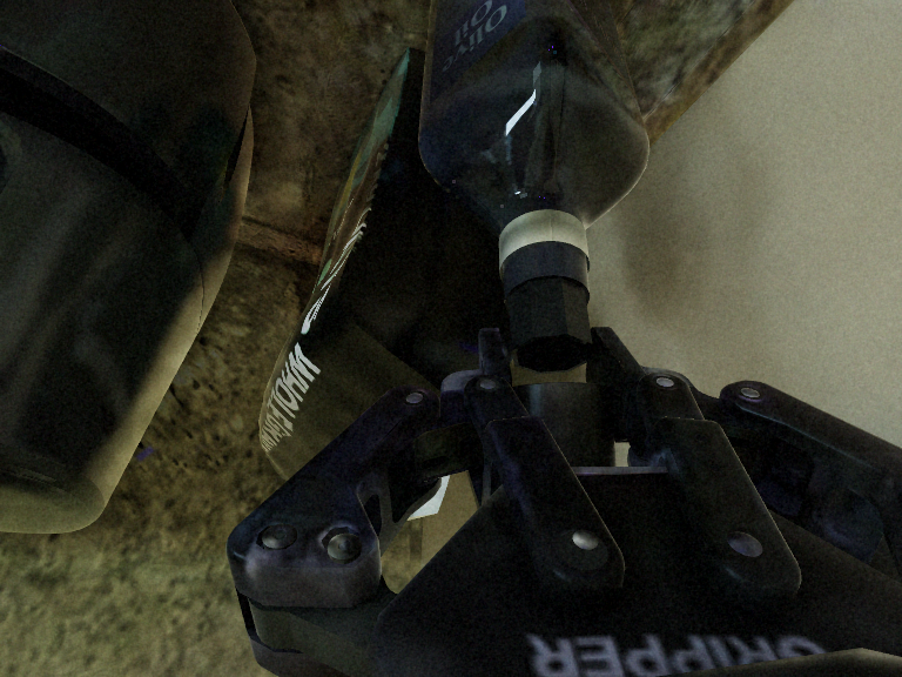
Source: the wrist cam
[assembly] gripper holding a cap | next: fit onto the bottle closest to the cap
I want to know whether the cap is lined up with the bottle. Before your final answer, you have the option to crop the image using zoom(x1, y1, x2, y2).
zoom(460, 320, 630, 490)
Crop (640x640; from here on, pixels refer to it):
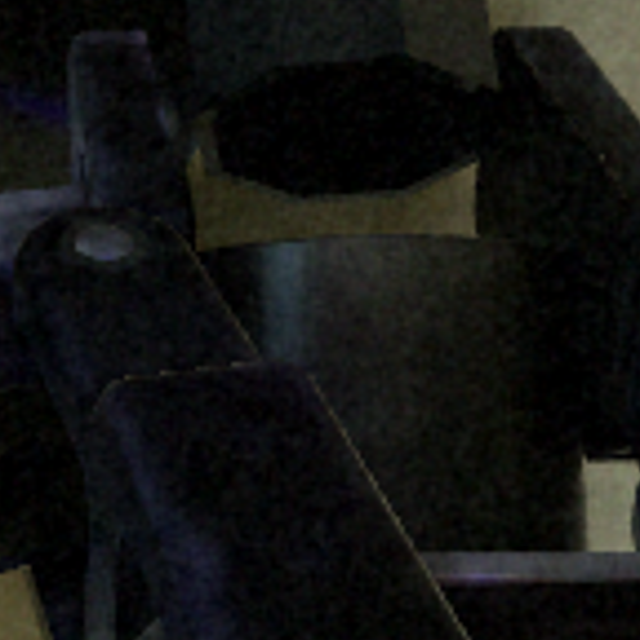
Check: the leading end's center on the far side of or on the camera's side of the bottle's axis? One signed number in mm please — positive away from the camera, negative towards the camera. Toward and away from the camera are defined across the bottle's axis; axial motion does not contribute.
-1.0
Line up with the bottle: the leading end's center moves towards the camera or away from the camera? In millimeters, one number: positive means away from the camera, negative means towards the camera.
+1.0
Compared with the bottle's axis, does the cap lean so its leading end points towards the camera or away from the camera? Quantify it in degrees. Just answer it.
Towards, 16°
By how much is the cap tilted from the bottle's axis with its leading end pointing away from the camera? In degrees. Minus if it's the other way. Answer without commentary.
-16
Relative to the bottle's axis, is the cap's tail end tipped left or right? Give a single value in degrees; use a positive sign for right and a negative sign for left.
-3
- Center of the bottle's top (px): (347, 135)
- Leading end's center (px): (360, 265)
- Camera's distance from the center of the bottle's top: 16.3 cm
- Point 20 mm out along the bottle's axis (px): (368, 354)
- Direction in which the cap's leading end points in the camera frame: [0.00, -0.97, 0.25]
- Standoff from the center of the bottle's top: 12.6 mm
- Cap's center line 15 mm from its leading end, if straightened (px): (377, 442)
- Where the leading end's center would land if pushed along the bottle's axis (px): (347, 129)
